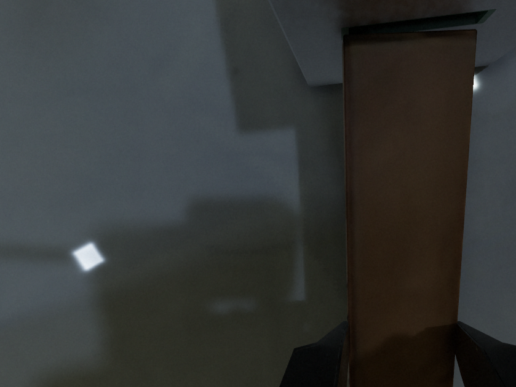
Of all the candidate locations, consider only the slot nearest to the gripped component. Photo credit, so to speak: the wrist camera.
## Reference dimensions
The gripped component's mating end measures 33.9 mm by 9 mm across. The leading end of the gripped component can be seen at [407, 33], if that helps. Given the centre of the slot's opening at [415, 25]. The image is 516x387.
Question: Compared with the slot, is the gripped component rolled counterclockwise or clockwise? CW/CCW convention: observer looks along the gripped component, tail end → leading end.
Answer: Clockwise
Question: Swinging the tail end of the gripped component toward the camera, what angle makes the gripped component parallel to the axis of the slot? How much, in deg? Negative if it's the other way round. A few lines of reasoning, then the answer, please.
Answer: If it were straight, the gripped component would be seen about 76° from end-on
It's seen about 76° from end-on
Its tail end leans 76 - 76 = 0°
So: 0
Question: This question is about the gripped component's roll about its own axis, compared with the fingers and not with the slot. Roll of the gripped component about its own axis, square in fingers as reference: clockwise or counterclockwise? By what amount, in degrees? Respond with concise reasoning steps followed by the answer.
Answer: Across its leading end, its midline runs from [342, 33] to [471, 33]
Square in the fingers, that would run from [342, 35] to [473, 31]
So it's rolled about 6° clockwise
So: Clockwise, 6°
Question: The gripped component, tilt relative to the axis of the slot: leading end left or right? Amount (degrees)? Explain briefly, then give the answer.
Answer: Leading end at [407, 33]
50 mm back along its center line: [403, 226]
If it were straight, that would be at [421, 225]
The difference has a component of 17.1 px left
At about 3.44 px/mm, that's 17.1 / 3.44 = 5.0 mm
Its tail end leans asin(5.0 / 50) = 6° that way, so its leading end points right
So: Right, 6°
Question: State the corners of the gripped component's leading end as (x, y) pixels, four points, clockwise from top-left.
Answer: [343, 28], [477, 28], [466, 38], [342, 38]
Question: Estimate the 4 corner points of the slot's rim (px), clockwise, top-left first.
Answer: [348, 27], [488, 10], [476, 23], [348, 39]
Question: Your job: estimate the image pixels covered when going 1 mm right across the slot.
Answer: 4.0
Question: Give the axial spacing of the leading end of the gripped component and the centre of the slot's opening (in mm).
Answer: 1.7 mm
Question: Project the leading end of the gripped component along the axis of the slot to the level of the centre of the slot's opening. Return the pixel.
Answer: [407, 26]
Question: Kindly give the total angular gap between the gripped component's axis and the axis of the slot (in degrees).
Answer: 6°
